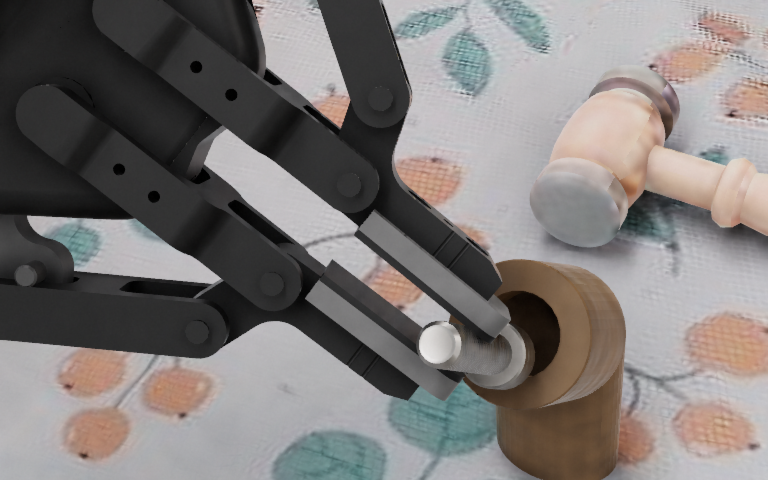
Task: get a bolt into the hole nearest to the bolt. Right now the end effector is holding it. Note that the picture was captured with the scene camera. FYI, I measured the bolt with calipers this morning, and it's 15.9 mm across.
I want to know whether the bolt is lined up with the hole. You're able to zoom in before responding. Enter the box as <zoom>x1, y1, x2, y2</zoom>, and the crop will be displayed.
<zoom>360, 260, 580, 480</zoom>
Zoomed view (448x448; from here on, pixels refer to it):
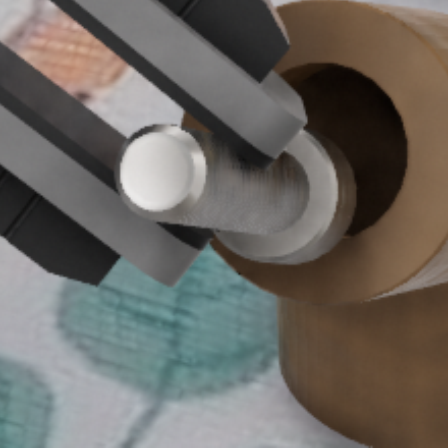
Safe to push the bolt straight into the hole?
No. Swing the bolt's tail end 4.3 deg down in the image and 3.1 deg away from the camera, pivoting on its leading end. Move the bolt 4.8 mm up in the image and 3.3 mm towards the camera. Then guide it straight in.
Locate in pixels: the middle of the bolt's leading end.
(291, 195)
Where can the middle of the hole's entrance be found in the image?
(321, 151)
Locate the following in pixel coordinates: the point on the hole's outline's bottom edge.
(329, 241)
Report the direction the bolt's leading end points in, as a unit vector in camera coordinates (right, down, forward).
[0.35, 0.13, 0.93]
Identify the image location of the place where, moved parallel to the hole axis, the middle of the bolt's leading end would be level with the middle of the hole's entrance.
(297, 194)
